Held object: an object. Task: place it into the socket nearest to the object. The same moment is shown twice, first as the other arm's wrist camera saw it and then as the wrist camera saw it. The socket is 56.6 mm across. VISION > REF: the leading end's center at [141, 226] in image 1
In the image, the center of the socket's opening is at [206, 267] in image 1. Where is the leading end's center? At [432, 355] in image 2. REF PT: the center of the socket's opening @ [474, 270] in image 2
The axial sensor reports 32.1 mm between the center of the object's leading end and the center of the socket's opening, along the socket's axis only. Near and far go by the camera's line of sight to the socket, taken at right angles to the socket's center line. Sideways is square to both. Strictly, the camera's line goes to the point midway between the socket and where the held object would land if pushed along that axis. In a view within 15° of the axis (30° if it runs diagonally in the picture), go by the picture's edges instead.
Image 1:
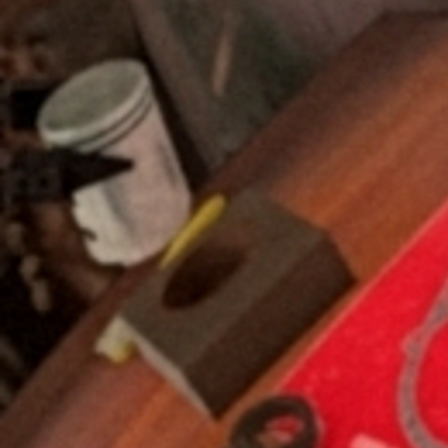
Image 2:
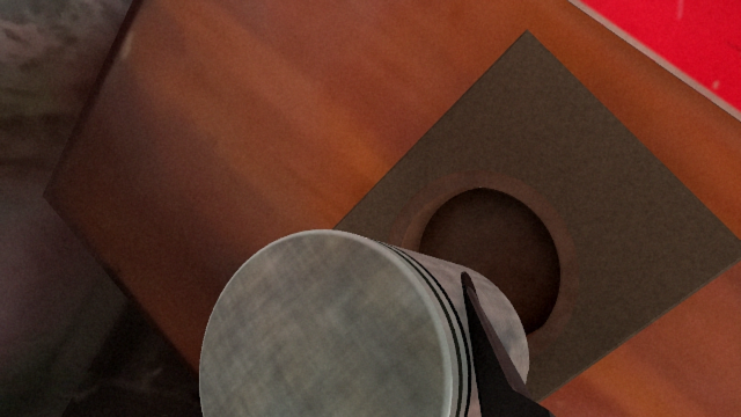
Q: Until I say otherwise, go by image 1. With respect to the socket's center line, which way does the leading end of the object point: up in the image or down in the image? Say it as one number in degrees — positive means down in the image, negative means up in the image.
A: 9
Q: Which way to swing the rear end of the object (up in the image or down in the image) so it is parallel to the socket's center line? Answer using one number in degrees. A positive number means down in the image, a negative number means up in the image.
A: 9
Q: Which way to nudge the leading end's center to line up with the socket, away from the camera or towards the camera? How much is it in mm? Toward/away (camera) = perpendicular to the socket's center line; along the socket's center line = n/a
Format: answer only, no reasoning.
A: towards, 14.0 mm
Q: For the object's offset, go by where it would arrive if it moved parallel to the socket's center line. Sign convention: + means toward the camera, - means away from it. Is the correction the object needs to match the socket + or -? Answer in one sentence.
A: The correction is +.
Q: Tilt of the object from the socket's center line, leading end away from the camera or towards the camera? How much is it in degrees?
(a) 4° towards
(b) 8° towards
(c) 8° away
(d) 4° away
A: c
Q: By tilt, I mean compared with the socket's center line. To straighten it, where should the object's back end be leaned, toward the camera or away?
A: It should be leaned away from the camera.
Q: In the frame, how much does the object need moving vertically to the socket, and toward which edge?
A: 16.5 mm, toward the top edge
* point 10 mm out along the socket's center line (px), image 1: [196, 250]
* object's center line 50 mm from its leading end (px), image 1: [104, 133]
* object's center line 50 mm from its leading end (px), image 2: [356, 367]
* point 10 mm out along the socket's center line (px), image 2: [464, 274]
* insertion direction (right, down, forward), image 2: [0.47, -0.03, 0.88]
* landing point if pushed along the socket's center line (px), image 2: [467, 332]
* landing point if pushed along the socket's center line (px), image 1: [175, 280]
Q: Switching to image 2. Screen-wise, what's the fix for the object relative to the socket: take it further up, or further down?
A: Take it further up on the screen.
